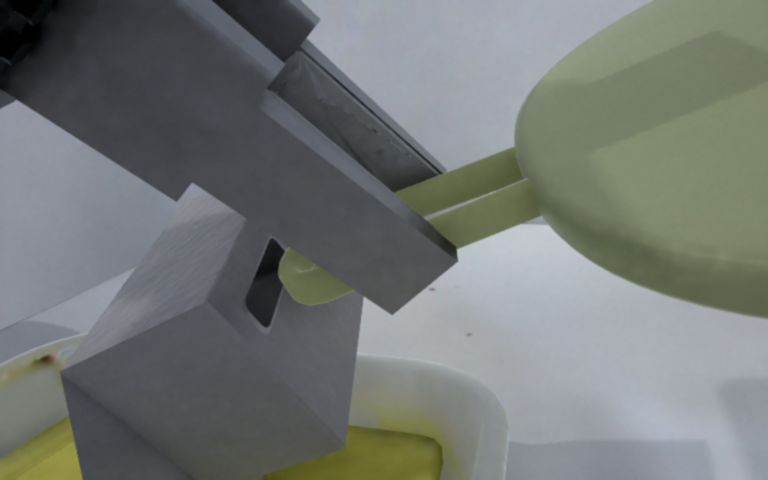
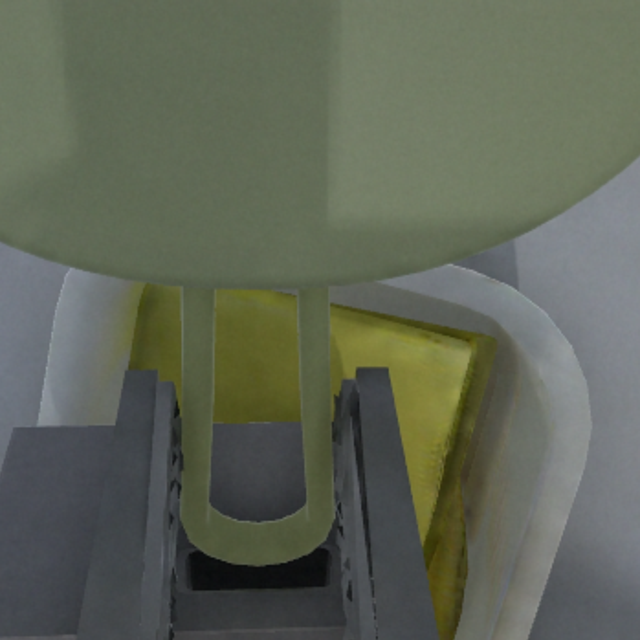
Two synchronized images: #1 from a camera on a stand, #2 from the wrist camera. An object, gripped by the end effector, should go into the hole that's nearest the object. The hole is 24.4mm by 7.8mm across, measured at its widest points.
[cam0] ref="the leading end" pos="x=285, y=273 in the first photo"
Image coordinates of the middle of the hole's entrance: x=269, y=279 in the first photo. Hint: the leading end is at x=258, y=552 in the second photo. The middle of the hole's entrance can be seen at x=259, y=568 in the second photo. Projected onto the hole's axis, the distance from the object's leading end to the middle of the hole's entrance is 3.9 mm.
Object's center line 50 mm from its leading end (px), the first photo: x=512, y=183
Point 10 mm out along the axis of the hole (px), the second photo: x=259, y=530
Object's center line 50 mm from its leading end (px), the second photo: x=254, y=292
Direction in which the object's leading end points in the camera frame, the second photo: [-0.02, 0.82, 0.57]
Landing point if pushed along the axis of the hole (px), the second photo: x=258, y=567
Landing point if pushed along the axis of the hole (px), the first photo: x=270, y=280
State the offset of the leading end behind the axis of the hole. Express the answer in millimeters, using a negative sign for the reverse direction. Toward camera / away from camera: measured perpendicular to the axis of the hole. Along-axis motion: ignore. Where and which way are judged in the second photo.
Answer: 0.2
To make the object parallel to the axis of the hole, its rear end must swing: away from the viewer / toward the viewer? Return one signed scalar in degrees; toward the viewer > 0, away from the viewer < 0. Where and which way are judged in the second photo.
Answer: 4.1
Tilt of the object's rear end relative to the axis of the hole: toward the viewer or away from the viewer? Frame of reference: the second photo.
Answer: Away
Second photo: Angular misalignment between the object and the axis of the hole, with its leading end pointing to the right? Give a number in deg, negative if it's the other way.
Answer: 0.7
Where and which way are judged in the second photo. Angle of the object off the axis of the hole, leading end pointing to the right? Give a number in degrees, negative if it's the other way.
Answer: 0.7
